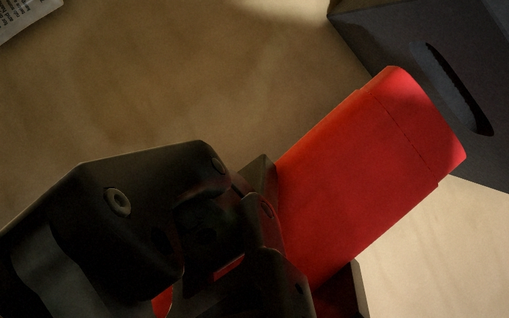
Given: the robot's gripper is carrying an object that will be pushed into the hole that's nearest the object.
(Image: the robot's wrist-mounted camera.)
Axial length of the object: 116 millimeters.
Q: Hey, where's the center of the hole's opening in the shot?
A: (451, 89)

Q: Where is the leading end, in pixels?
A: (427, 111)

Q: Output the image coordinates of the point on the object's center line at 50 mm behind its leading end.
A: (314, 210)

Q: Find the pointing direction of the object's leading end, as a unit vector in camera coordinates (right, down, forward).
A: [0.76, -0.65, 0.05]

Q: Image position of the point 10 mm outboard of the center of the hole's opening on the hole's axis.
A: (430, 109)

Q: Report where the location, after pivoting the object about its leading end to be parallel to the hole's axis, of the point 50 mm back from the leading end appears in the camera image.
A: (318, 214)

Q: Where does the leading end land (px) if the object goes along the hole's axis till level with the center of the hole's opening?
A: (456, 84)

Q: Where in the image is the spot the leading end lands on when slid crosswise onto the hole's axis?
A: (423, 116)

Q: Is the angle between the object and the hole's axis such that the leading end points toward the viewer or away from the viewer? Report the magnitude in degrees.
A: toward, 1°

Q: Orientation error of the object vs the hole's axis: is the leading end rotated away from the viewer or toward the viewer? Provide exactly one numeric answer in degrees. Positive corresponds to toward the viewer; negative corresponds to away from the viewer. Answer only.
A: 1

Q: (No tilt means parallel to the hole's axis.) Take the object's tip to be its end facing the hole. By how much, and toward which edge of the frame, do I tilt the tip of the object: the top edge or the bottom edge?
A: 2° toward the top edge

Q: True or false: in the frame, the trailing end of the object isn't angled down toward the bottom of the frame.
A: True

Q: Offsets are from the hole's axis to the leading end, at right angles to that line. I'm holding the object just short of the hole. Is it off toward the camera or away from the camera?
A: It's off toward the camera.

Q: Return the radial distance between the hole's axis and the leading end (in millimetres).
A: 6.4 mm

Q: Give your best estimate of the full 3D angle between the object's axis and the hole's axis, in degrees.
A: 2°
